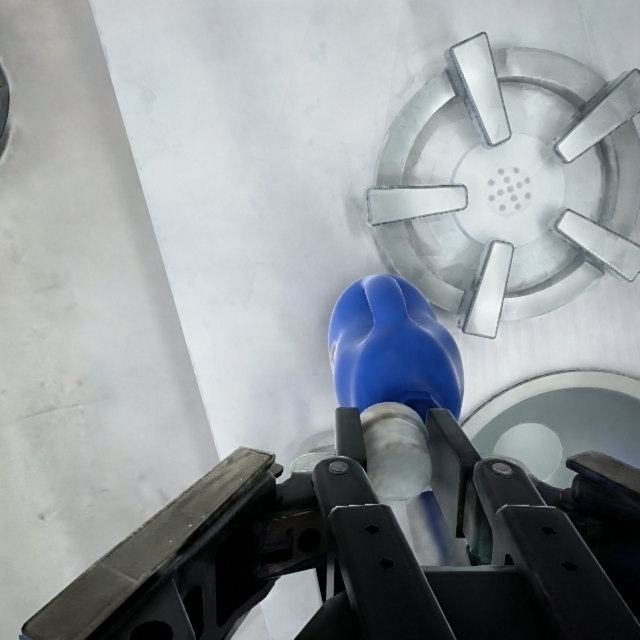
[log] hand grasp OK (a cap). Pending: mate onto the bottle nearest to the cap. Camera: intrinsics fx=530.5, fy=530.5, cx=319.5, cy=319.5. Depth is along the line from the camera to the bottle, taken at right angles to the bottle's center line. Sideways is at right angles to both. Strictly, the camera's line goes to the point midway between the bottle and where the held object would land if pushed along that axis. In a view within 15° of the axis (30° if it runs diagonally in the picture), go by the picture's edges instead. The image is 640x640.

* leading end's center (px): [388, 436]
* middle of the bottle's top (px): [418, 425]
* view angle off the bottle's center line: 26°
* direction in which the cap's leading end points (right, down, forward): [-0.01, -0.22, 0.98]
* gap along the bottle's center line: 2.3 mm
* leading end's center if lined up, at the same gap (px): [419, 428]
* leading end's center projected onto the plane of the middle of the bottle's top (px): [387, 433]
